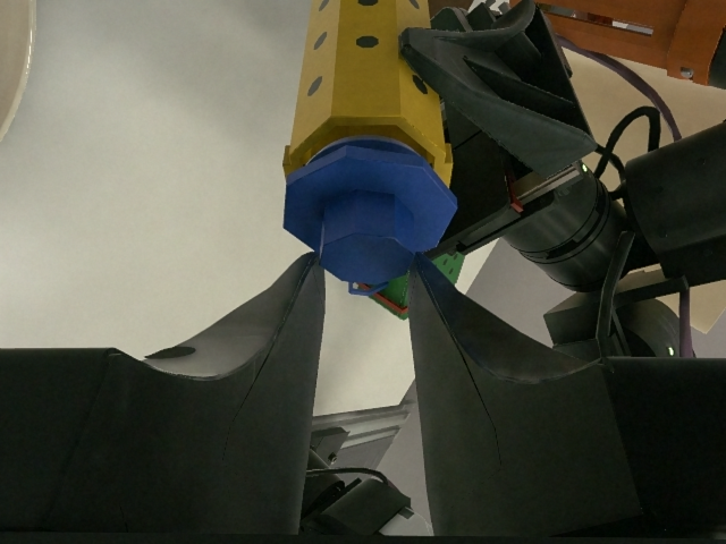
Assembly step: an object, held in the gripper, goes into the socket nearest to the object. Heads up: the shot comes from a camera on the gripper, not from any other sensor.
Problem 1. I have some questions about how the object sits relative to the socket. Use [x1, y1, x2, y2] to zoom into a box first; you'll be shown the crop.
[170, 40, 480, 350]
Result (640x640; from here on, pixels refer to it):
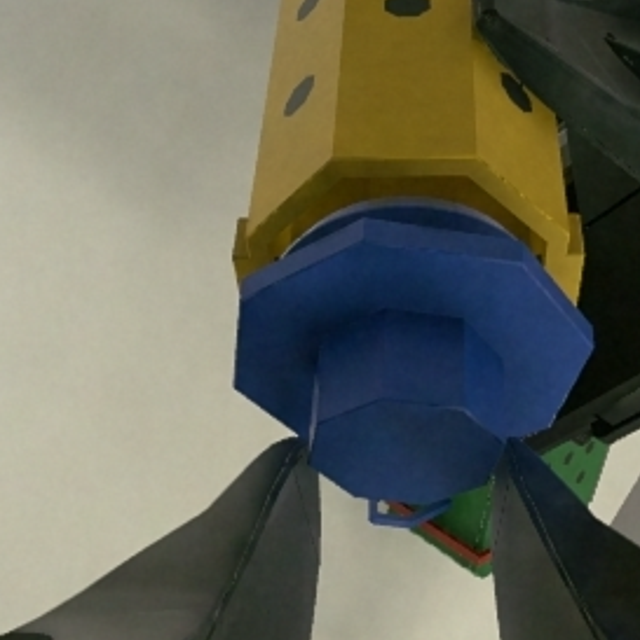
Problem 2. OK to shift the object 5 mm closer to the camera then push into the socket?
Not yet. That move goes the wrong way. Swing the object's tail end 5 deg closer to the camera, pivoting on its leading end. Move the object 5 mm farther from the camera. Then guide it straight in.
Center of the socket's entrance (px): (407,286)
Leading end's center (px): (408,285)
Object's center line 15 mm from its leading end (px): (407,369)
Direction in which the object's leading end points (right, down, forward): [0.02, -0.86, 0.52]
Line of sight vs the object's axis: 48 deg
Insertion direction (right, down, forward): [0.02, -0.81, 0.58]
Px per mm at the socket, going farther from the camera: 4.9
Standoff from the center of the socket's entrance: 5 mm
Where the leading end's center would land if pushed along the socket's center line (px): (409,261)
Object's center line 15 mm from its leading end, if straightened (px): (407,364)
